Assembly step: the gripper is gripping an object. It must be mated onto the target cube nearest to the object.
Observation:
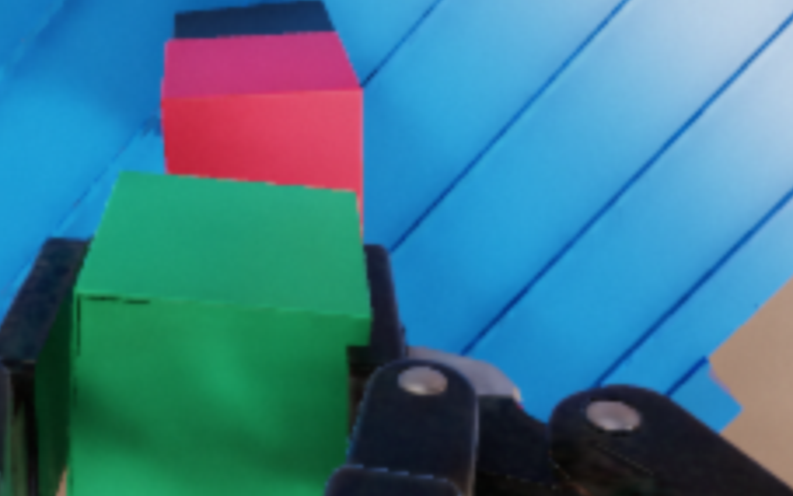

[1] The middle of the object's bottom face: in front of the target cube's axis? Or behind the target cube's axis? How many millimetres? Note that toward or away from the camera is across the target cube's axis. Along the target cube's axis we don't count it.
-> behind, 1.5 mm
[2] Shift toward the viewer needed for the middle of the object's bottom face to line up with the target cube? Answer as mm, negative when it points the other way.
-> +1.5
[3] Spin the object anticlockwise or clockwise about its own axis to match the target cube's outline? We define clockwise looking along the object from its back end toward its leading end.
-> anticlockwise
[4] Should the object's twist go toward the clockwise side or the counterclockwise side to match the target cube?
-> counterclockwise
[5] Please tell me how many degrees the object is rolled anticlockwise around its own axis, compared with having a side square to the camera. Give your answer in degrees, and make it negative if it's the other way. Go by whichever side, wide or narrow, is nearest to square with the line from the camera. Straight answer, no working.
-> +2
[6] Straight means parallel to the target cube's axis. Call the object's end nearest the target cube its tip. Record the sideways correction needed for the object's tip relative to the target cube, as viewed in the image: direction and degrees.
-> Left, 5°
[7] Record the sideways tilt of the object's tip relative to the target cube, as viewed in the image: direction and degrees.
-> Right, 5°
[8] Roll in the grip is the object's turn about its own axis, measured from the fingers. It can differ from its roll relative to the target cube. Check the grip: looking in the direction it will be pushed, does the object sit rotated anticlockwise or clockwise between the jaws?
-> It sits rotated clockwise between the jaws.
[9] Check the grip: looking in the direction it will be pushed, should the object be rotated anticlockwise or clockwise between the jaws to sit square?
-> It should be rotated anticlockwise between the jaws.
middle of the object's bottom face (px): (229, 284)
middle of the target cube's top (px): (265, 186)
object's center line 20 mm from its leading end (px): (220, 359)
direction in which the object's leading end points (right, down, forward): [0.04, -0.30, 0.95]
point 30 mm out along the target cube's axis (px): (277, 268)
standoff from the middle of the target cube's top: 30.7 mm
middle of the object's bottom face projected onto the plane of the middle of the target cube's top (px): (223, 198)
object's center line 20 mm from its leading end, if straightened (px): (233, 359)
